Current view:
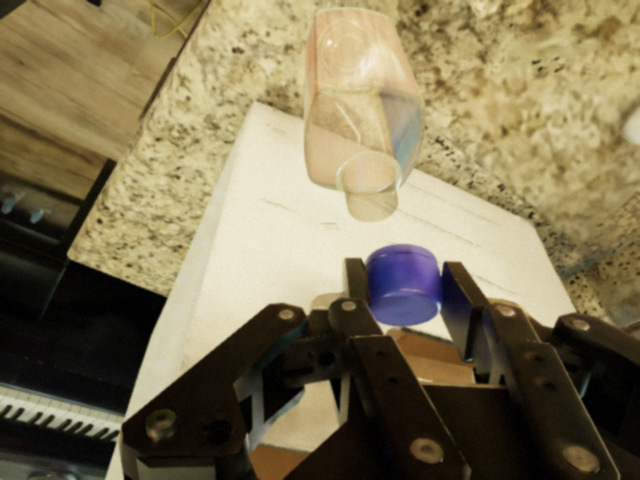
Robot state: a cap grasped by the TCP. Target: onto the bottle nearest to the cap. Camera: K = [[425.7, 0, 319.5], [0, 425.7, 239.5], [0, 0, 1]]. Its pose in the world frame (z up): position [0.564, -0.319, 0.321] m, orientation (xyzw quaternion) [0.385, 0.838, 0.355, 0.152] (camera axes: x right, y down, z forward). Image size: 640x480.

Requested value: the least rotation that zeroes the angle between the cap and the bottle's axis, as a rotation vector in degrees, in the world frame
[2, -8, 0]
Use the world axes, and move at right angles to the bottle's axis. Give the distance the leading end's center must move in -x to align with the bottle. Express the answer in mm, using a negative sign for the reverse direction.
-1
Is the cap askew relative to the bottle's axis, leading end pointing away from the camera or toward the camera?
Toward
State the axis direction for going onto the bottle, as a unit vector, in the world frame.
[0.00, 0.00, -1.00]
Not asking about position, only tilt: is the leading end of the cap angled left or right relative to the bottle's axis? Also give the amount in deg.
Right, 5°
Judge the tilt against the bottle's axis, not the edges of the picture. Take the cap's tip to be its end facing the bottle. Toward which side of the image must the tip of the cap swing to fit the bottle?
Left
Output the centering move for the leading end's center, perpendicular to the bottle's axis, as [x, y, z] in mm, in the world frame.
[1.1, -10.3, 0.0]
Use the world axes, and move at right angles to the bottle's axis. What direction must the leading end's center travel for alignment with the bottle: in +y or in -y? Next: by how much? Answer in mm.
-y, 10 mm
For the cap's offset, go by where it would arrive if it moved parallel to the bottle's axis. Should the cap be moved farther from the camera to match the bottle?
No
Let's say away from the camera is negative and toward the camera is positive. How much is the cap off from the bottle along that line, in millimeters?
-8 mm
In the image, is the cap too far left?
No
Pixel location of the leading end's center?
(399, 264)
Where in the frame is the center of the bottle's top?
(372, 204)
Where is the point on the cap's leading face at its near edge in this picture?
(396, 243)
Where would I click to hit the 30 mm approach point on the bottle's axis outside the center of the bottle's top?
(380, 253)
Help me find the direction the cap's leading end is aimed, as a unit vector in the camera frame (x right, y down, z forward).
[0.04, -0.80, 0.60]
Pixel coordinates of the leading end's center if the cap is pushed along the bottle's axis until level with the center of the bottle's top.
(389, 214)
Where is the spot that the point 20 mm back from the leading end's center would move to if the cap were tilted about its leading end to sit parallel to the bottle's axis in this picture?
(407, 304)
